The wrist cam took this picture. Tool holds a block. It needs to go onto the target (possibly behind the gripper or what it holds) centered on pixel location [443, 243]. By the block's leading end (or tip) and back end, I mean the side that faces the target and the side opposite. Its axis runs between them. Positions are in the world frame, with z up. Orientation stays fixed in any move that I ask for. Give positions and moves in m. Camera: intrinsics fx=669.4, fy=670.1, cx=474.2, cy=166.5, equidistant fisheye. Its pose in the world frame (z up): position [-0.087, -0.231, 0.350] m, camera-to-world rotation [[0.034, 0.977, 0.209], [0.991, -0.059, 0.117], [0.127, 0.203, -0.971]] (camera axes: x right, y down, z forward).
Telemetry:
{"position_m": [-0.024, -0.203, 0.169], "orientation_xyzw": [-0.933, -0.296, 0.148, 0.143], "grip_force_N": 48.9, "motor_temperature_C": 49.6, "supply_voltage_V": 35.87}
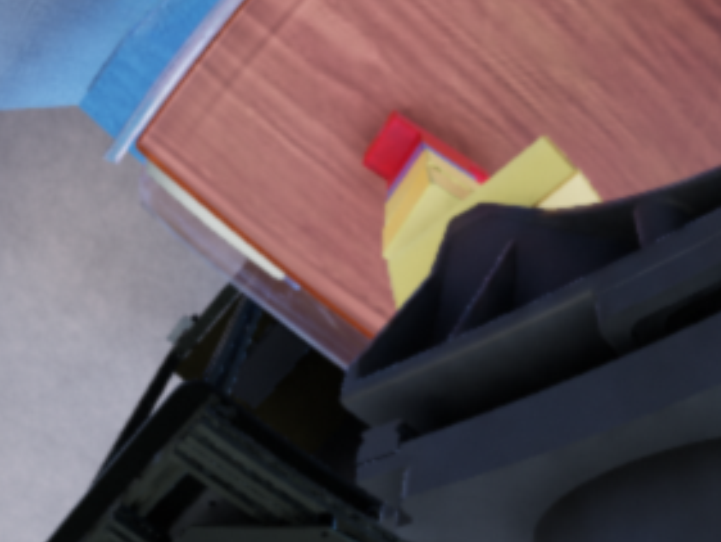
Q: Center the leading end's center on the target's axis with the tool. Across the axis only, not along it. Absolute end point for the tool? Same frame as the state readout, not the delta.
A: [-0.017, -0.217, 0.169]
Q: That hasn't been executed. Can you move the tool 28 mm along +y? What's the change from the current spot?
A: [0.000, 0.028, 0.000]
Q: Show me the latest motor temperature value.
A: 49.6 C
